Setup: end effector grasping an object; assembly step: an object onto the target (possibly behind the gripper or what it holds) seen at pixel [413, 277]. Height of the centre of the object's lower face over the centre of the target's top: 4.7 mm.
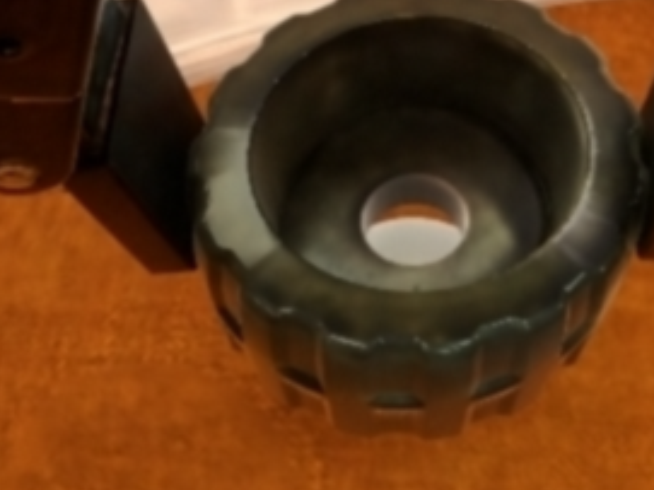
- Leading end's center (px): (413, 250)
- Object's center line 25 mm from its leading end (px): (418, 159)
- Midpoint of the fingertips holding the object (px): (425, 201)
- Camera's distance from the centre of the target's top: 14.4 cm
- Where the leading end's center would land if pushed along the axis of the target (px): (411, 264)
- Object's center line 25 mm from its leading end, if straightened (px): (421, 158)
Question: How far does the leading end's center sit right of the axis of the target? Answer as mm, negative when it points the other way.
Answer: -0.5
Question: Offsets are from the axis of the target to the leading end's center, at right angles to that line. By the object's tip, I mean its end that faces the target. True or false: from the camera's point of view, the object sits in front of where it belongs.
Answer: False
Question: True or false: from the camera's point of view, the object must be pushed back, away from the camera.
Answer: False
